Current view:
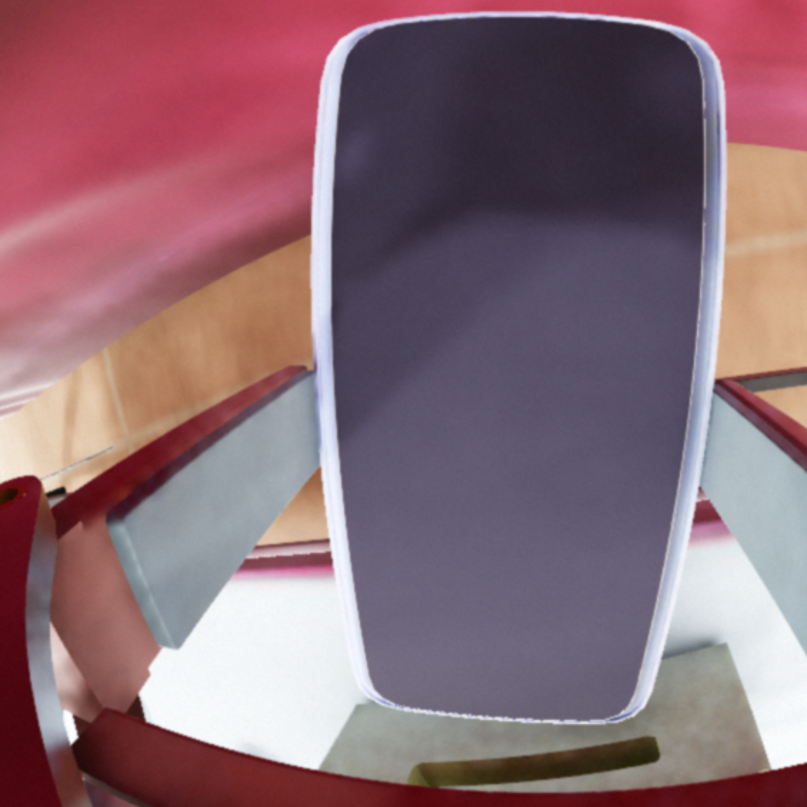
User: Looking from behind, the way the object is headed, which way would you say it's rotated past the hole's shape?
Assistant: Counterclockwise.
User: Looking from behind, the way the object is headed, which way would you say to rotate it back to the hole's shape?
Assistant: Clockwise.
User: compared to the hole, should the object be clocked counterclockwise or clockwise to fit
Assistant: clockwise
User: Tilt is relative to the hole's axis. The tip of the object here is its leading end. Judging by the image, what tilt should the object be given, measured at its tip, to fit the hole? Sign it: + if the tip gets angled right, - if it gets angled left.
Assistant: 17°
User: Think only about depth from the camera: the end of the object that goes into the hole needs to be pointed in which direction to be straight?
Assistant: Toward the camera
